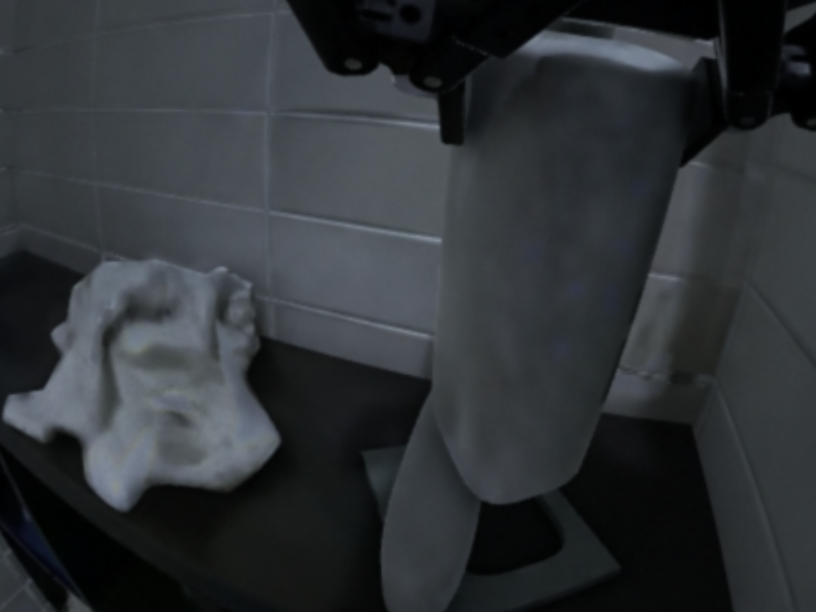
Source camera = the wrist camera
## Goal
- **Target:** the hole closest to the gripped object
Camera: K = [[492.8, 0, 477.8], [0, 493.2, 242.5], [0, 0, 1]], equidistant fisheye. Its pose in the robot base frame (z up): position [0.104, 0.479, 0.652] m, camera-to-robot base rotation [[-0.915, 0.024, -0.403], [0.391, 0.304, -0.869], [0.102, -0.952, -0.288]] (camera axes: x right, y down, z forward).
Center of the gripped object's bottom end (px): [501, 437]
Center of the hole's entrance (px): [488, 507]
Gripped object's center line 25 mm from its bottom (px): [507, 403]
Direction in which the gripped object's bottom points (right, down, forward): [-0.09, 0.88, 0.46]
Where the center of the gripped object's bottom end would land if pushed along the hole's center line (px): [492, 486]

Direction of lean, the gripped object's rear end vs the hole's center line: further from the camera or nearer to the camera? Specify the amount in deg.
10.9° nearer

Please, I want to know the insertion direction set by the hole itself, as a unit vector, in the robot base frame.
[0.00, 0.00, -1.00]

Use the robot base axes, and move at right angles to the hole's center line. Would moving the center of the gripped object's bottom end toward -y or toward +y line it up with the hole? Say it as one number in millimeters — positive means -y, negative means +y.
-14

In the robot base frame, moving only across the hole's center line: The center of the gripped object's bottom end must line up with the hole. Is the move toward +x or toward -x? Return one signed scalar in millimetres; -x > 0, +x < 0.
-9

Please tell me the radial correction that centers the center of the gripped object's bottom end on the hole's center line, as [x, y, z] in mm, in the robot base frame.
[9.0, 13.8, 0.0]

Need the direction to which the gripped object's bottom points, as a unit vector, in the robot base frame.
[-0.08, -0.17, -0.98]

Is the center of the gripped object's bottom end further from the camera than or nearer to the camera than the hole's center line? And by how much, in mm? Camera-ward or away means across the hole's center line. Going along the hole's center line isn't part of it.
16 mm further
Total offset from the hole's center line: 16 mm
